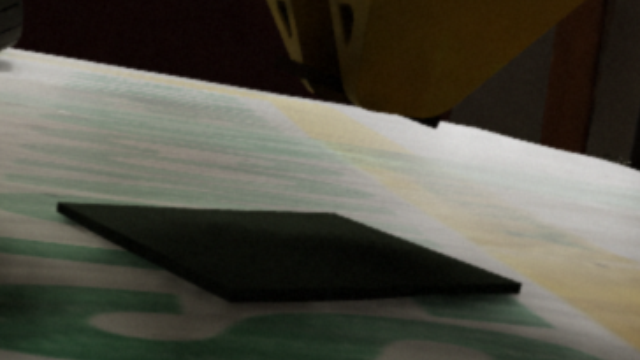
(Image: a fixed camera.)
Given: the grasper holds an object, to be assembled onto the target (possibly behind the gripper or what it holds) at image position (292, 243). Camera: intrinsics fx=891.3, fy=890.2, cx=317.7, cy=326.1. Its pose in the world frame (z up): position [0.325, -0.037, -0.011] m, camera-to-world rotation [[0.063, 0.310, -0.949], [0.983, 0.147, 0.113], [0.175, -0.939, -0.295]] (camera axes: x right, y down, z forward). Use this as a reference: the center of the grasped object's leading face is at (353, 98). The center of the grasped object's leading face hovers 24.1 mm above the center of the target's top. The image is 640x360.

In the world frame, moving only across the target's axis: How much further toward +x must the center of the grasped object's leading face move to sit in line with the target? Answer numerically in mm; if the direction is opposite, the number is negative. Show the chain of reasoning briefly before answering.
Move to the right ≈ -5.5 mm, along [0.09, 1.00, 0.00]
Move further from the camera ≈ -1.9 mm, along [-1.00, 0.09, 0.00]
x: -5.5 × 0.09 + -1.9 × -1.0 = 1.4 mm
Answer: +1.4
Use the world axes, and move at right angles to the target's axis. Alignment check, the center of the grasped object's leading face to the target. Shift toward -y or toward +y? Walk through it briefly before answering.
Move to the right ≈ -5.5 mm, along [0.09, 1.00, 0.00]
Move further from the camera ≈ -1.9 mm, along [-1.00, 0.09, 0.00]
y: -5.5 × 1.0 + -1.9 × 0.09 = -5.7 mm
Answer: -y
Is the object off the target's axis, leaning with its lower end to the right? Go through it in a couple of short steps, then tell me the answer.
Lower end at (353, 98)
10 mm back along its center line: (377, 35)
If it were straight, that would be at (366, 31)
The difference has a component of 11.5 px to the right
At about 6.53 px/mm, that's 11.5 / 6.53 = 1.8 mm
Its top leans asin(1.8 / 10) = 10° that way, so its lower end points to the left
Answer: no
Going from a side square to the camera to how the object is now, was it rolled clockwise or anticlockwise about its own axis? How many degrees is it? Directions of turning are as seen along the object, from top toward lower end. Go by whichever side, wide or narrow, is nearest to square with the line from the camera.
24 degrees anticlockwise
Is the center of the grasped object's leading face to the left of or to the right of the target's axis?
right
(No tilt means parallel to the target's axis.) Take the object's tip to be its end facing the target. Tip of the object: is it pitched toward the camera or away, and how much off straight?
Toward, 2°
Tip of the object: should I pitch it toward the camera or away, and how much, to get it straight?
Away, 2°
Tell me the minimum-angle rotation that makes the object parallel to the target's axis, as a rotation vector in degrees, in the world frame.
[10, 1, 0]
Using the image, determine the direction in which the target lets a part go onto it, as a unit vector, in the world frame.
[0.00, 0.00, -1.00]
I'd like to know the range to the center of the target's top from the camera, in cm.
14.5 cm
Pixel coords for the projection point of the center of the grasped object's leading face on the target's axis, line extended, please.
(318, 92)
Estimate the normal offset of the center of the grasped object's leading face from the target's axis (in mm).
5.8
